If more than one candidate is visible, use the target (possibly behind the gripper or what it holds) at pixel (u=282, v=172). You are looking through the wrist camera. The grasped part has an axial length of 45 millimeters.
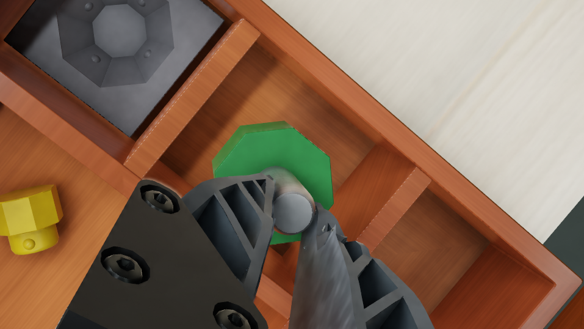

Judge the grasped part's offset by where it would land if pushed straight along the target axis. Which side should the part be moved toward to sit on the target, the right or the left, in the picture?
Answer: right

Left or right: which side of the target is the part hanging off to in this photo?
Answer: left

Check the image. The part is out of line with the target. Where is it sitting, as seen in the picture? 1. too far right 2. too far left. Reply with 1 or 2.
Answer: 2
